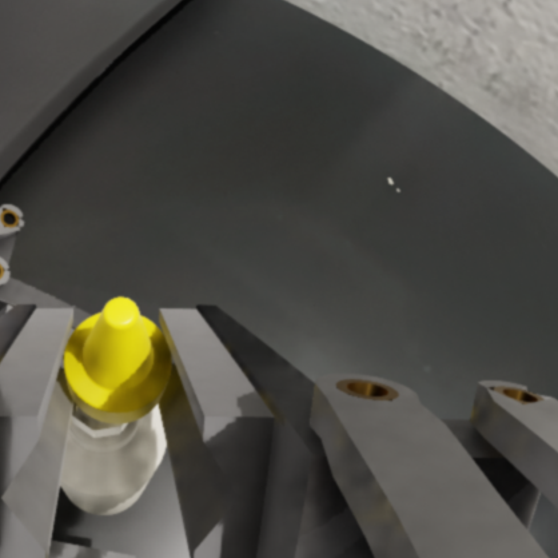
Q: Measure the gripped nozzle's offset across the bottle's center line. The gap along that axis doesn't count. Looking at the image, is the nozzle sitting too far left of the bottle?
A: No
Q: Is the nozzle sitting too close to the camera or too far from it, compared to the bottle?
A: Too far
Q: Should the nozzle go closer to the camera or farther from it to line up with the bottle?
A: Closer
